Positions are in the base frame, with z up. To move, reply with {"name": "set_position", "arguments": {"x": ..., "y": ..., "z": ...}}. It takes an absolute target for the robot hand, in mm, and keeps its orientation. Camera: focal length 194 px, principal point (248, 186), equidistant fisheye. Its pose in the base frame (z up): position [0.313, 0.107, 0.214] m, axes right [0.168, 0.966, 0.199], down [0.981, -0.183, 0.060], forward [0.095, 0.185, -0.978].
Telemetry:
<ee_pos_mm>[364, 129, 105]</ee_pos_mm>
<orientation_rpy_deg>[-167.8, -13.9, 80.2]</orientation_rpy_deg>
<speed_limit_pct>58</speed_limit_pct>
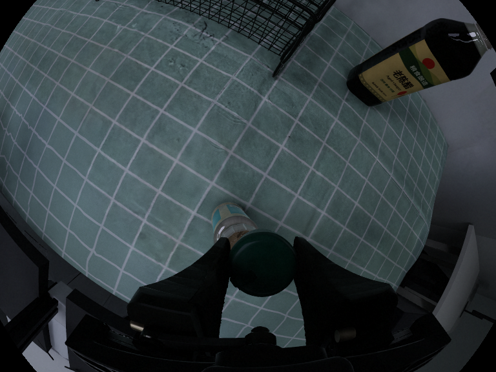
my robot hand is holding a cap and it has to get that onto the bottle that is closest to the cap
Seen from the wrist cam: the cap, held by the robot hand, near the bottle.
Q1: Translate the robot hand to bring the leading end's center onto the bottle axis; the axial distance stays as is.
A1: {"name": "set_position", "arguments": {"x": 363, "y": 120, "z": 105}}
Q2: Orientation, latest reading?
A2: [-167.8, -13.9, 80.2]
